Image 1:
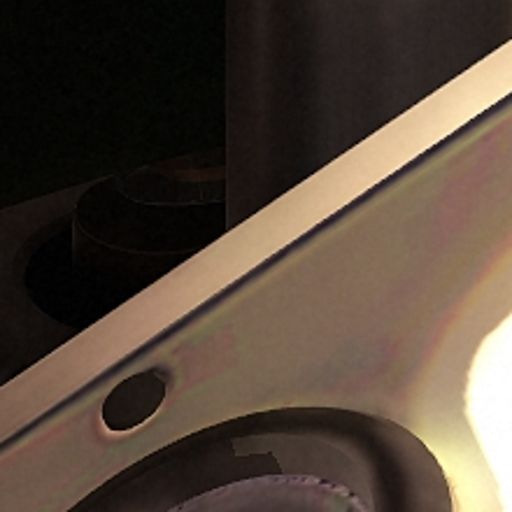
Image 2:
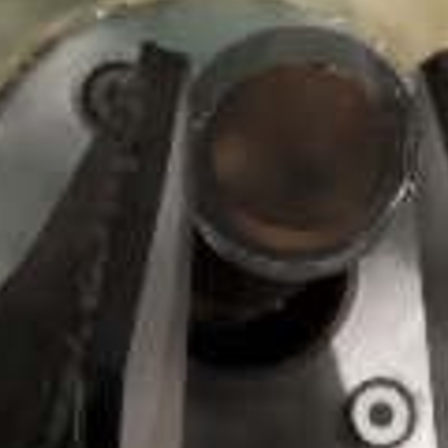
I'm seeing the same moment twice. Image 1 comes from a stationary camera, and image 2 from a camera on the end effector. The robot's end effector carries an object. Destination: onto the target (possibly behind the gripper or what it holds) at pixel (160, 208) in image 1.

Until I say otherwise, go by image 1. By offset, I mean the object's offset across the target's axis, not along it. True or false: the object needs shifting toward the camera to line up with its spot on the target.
False

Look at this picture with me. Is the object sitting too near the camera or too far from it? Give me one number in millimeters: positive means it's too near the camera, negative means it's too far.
+1.0 mm

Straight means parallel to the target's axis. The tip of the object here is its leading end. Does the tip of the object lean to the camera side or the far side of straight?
It leans to the camera side, by 13°.

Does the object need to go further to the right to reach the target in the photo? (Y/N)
N

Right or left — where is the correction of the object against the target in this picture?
Left

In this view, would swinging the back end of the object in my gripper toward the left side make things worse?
Yes

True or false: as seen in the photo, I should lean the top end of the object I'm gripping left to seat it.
False
